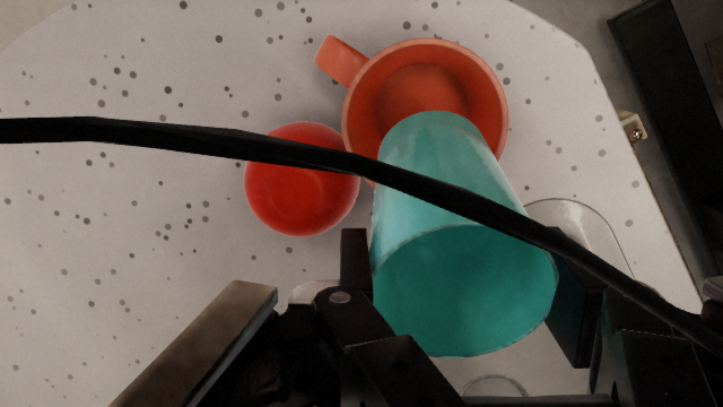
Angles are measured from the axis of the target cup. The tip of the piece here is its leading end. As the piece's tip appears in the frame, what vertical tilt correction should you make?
Tip tilted down

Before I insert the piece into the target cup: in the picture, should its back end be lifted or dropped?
Lifted

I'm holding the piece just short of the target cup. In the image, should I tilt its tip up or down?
Down

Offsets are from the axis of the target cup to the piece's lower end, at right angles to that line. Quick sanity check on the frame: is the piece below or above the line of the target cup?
Below

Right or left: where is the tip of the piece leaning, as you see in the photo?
left

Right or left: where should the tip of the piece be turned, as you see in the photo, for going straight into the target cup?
right

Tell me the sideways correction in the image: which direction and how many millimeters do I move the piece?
Left, 2.7 mm

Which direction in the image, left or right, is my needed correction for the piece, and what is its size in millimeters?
Left, 2.7 mm
